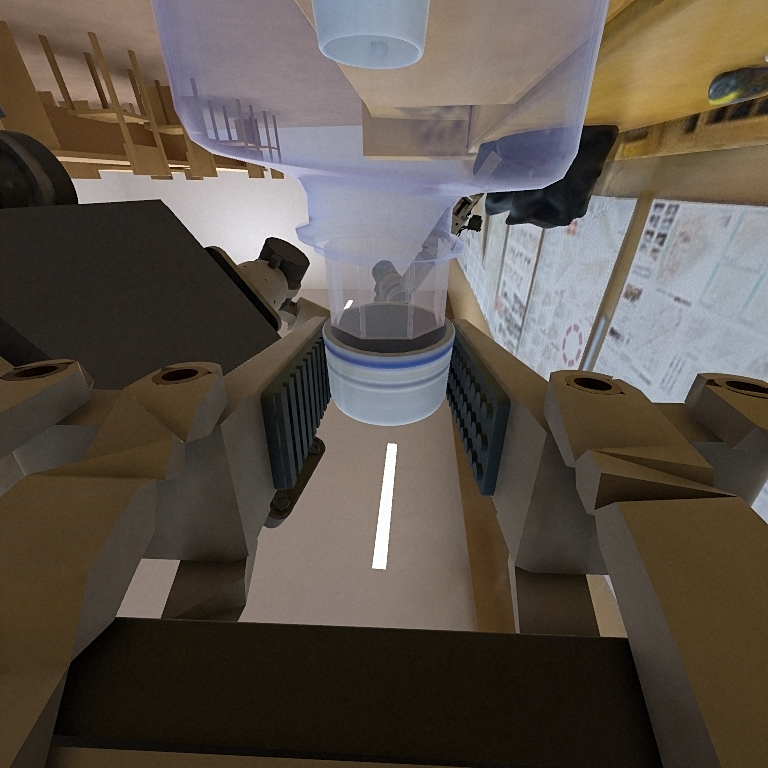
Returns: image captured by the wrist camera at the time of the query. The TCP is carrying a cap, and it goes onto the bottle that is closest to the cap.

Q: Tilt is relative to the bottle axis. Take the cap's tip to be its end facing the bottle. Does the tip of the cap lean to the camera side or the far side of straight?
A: It leans to the camera side, by 2°.

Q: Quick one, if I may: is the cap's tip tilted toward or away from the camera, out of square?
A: Toward

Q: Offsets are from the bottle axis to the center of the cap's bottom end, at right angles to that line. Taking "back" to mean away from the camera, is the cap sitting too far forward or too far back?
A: too far back

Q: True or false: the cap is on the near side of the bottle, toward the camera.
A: False
